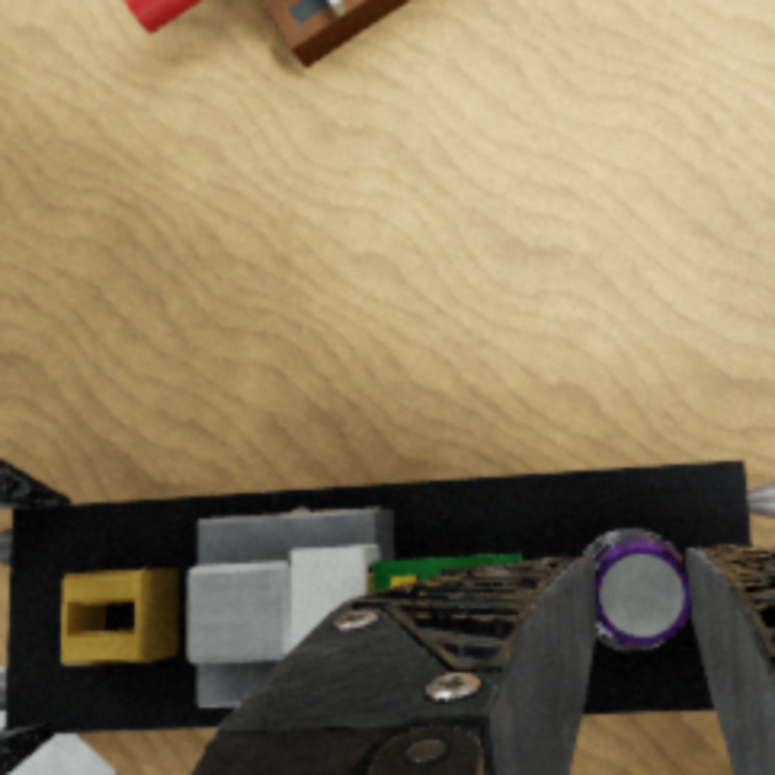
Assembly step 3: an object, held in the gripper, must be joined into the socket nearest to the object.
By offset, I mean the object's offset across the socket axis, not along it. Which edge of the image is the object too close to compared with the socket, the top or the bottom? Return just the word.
top

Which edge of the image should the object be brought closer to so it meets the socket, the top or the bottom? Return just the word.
bottom

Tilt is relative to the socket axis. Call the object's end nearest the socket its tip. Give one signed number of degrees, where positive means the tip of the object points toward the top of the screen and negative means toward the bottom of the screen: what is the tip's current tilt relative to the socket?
10.6

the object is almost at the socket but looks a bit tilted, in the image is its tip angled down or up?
its tip is angled up.

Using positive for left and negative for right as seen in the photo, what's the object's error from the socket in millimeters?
-2.1 mm
